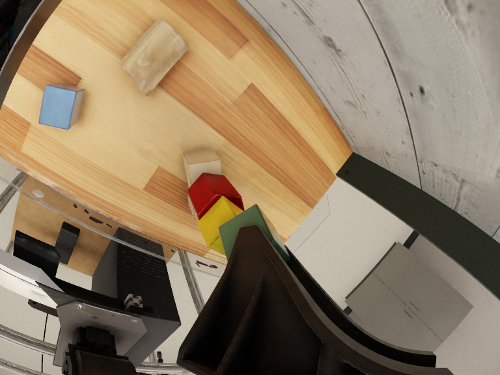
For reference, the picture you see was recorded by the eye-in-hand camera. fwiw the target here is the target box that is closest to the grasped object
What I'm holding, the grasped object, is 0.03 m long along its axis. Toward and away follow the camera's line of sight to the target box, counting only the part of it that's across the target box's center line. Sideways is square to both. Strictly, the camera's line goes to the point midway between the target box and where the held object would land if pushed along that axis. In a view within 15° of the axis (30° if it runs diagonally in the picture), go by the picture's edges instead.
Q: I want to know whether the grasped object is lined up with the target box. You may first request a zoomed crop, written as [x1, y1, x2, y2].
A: [180, 130, 340, 290]
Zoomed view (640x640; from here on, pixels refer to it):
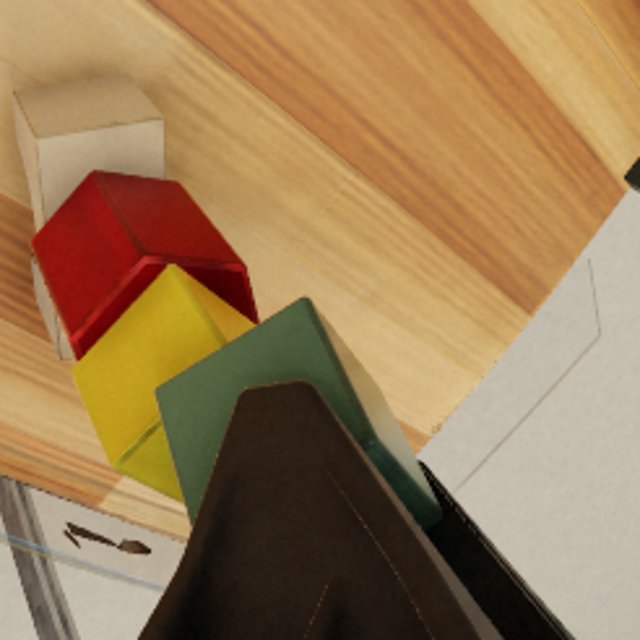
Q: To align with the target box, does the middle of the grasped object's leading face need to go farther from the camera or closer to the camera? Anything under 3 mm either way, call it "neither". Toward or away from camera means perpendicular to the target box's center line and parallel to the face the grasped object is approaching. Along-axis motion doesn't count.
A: Farther
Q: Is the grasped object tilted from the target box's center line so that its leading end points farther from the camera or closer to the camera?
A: Closer
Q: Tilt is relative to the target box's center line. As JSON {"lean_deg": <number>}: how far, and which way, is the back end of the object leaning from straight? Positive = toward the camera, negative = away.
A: {"lean_deg": -4}
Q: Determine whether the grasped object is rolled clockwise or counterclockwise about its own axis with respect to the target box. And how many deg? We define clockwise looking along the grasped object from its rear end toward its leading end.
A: 9 deg clockwise
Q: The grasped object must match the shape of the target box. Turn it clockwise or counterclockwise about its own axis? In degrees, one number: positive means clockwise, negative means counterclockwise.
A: -9
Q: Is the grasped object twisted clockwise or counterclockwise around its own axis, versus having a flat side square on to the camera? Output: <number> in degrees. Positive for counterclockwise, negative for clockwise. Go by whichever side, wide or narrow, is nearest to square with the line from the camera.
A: 15
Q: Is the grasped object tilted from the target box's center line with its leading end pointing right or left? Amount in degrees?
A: 10 deg right
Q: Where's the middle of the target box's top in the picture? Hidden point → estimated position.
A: x=223, y=443
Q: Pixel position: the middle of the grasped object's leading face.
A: x=270, y=387
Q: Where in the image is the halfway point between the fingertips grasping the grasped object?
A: x=334, y=424
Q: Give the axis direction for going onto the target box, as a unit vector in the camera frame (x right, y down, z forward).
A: [-0.42, -0.46, 0.78]
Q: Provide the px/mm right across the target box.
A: 5.7
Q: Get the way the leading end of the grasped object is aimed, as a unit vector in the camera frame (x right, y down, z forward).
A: [-0.29, -0.58, 0.76]
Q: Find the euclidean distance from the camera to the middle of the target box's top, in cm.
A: 16.1 cm
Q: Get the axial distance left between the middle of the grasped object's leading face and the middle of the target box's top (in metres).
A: 0.0045
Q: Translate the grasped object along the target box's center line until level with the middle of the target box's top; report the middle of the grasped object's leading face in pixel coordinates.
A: x=259, y=371
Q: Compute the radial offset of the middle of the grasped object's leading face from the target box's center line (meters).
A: 0.0155
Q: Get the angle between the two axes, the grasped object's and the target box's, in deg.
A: 10
